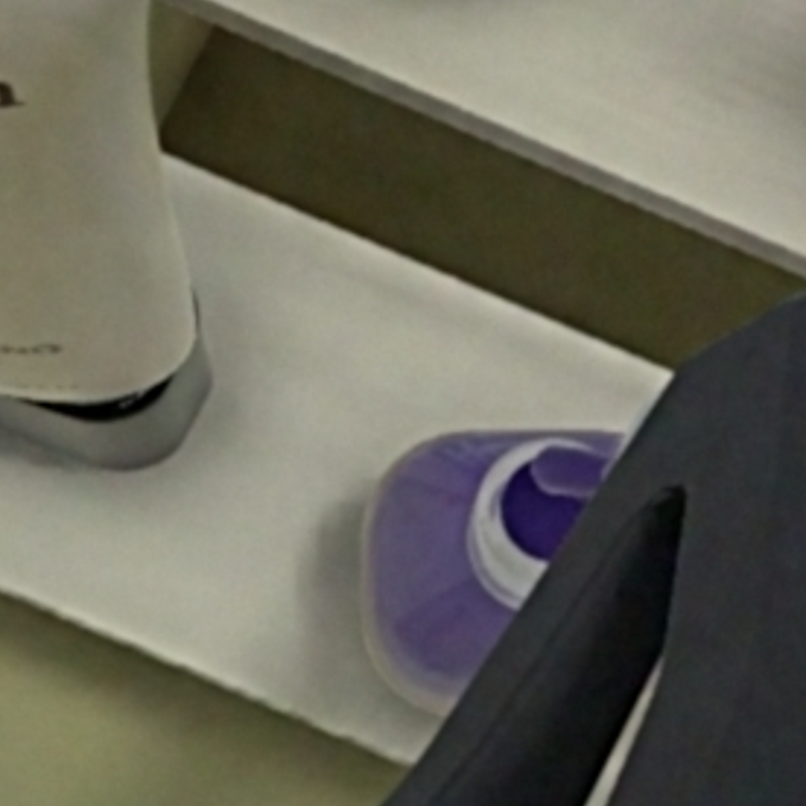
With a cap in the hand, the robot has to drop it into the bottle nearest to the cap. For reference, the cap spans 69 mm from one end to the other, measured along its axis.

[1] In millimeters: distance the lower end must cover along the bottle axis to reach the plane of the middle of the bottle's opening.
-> Can't tell exactly from nearly end-on: probably 0 to 14 mm. A side view would help.
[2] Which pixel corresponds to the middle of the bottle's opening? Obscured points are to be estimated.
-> x=555, y=507
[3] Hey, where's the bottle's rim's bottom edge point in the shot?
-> x=554, y=561
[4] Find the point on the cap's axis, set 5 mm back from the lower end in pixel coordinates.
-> x=574, y=470
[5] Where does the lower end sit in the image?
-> x=547, y=467
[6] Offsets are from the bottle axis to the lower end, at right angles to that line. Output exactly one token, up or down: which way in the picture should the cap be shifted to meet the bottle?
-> down
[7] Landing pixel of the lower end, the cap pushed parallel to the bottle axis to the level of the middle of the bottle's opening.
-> x=544, y=474
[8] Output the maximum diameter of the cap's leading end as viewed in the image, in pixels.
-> 48 px
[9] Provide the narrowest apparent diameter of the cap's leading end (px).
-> 42 px
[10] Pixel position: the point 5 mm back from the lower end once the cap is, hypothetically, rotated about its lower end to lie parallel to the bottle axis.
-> x=551, y=453
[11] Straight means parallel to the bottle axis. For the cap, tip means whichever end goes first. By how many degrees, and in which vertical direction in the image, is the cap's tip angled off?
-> 14° up
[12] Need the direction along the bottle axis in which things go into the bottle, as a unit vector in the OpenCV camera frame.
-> [-0.13, 0.31, 0.94]
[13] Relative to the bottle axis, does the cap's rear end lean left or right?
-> Right
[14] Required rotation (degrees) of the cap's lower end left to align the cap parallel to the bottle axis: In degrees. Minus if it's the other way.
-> -23
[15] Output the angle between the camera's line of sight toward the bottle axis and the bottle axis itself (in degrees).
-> 12 deg
